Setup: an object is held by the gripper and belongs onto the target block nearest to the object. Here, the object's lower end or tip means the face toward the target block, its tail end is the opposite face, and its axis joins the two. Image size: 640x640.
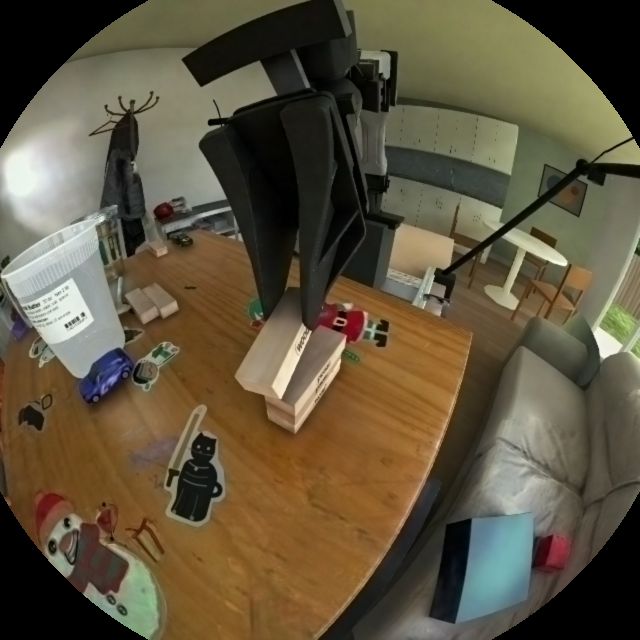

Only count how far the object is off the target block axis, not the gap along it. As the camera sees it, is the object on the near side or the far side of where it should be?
the near side
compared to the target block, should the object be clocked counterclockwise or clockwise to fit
clockwise
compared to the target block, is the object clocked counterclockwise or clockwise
counterclockwise
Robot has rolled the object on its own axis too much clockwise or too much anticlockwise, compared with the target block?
anticlockwise
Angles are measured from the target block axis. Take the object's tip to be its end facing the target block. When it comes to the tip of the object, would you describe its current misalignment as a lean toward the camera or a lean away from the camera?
Away
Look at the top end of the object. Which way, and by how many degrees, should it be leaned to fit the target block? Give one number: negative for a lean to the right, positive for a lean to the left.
-15°
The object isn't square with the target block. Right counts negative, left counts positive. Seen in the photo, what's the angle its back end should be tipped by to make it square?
-15°
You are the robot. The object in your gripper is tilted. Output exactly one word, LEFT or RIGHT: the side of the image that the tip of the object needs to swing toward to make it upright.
LEFT
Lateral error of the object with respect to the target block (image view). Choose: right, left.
Left
